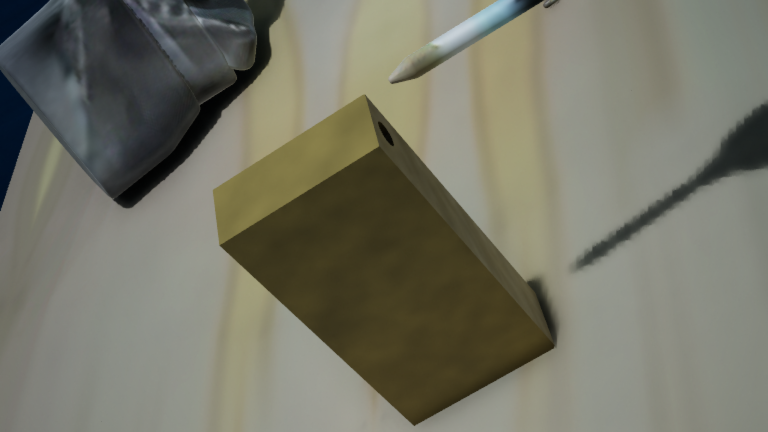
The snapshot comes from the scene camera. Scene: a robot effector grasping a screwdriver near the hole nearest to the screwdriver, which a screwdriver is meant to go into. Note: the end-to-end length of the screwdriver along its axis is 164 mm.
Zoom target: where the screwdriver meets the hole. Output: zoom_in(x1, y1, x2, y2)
zoom_in(280, 0, 500, 220)
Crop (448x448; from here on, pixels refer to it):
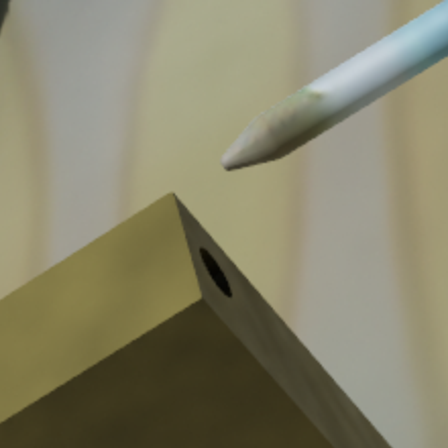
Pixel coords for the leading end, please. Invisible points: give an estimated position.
(222, 166)
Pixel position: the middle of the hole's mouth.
(215, 272)
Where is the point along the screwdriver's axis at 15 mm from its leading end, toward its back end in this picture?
(334, 94)
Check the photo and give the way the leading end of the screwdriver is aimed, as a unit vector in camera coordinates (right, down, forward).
[-0.84, 0.54, 0.05]
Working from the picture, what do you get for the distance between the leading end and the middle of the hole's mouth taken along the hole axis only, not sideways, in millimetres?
8
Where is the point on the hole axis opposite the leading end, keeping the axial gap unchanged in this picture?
(271, 237)
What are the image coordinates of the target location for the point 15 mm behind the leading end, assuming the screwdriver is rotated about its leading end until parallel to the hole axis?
(333, 96)
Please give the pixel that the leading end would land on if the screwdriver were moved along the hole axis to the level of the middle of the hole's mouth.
(166, 202)
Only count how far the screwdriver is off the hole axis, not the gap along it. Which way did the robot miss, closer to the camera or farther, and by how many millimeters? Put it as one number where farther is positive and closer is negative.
-2 mm
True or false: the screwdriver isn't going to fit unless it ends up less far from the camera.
False
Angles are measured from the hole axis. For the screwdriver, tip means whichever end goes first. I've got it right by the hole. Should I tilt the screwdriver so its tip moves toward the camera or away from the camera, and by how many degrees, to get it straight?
Tip away from the camera, 12°
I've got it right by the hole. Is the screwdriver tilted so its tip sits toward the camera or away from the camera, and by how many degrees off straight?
Tip toward the camera, 12°
